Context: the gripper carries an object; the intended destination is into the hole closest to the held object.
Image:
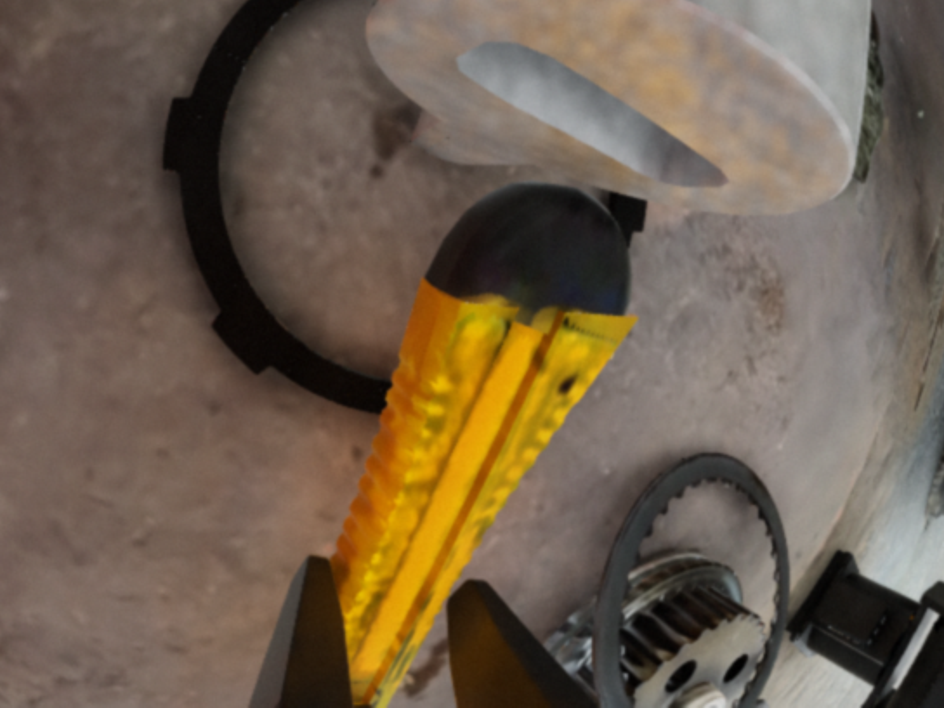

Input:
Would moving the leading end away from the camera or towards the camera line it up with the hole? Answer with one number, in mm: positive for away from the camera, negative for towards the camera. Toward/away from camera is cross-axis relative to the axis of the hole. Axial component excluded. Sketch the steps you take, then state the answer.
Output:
Leading end at [582, 194], hole at [601, 125]
Gap along the axis ≈ 4.5 mm
Pushed straight in, it lands at [589, 171]
Its miss has a component of 46.9 px away from the camera
Scale that way ≈ 1.91 px/mm
Offset = 46.9 / 1.91 = 24.6 mm
Answer: -24.6
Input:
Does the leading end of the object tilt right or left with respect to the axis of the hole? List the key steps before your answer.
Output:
Leading end at [582, 194]
50 mm back along its center line: [468, 449]
If it were straight, that would be at [493, 460]
The difference has a component of 27.4 px left
At about 5.56 px/mm, that's 27.4 / 5.56 = 4.9 mm
Its tail end leans asin(4.9 / 50) = 6° that way, so its leading end points right
Answer: Right
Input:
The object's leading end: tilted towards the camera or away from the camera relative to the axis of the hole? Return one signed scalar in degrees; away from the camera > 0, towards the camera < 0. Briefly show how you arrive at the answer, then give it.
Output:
If it were straight, the object would be seen about 77° from end-on
It's seen about 78° from end-on
Its tail end leans 78 - 77 = 1° away from the camera, so its leading end points towards the camera
Answer: -1
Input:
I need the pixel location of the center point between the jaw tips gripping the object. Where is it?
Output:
[381, 580]
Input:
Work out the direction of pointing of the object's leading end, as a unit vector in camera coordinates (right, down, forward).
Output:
[0.41, -0.91, -0.02]
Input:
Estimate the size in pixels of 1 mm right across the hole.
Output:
7.3
